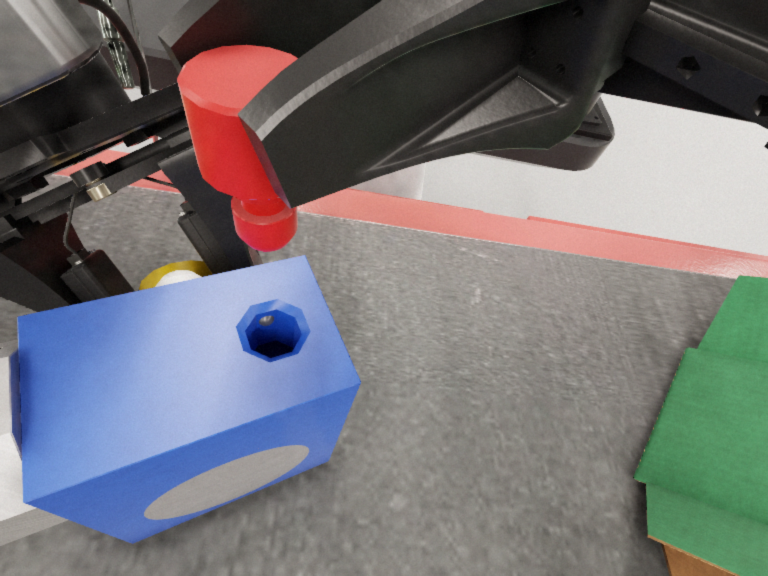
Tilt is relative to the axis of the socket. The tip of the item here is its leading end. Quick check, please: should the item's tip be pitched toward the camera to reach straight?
No

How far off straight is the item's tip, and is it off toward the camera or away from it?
3°, toward the camera

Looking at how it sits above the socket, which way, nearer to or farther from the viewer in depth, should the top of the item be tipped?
Toward the viewer

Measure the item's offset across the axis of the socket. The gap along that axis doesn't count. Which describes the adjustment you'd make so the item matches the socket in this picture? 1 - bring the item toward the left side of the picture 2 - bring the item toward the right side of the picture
2

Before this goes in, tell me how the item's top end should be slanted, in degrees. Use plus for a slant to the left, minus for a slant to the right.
-4°

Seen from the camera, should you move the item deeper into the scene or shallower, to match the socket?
Shallower

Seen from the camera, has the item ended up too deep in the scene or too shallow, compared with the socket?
Too deep
